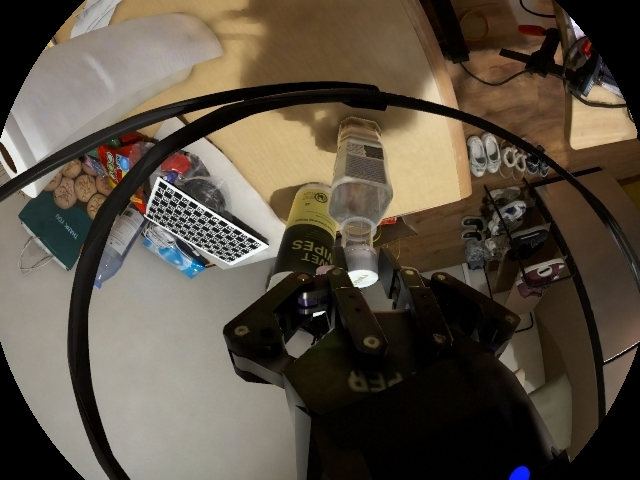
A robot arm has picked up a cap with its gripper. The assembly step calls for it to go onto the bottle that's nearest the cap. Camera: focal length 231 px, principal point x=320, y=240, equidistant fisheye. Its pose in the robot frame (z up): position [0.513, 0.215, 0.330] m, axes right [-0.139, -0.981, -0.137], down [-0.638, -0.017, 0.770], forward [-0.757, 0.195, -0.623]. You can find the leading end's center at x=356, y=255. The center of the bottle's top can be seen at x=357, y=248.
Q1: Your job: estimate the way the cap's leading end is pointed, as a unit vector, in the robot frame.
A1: [0.04, 0.14, -0.99]
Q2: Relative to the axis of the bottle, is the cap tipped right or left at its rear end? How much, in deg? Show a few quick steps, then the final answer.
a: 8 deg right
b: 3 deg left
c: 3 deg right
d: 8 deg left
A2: Leading end at x=356, y=255
20 mm back along its center line: x=359, y=278
If it were straight, that would be at x=355, y=277
The difference has a component of 3.7 px right
At about 1.33 px/mm, that's 3.7 / 1.33 = 2.8 mm
Its rear end leans asin(2.8 / 20) = 8° that way, so its leading end points left
Answer: a
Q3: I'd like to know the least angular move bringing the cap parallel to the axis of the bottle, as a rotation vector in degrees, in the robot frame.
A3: [-8, 3, 0]
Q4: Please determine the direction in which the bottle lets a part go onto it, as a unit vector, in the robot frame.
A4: [0.00, 0.00, -1.00]
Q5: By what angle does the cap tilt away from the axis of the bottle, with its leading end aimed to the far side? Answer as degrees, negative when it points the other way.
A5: -2
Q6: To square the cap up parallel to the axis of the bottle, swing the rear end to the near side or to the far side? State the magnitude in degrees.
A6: 2 deg to the near side
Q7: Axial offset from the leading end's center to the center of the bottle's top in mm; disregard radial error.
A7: 7.7 mm
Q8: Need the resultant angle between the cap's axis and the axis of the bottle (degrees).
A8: 8
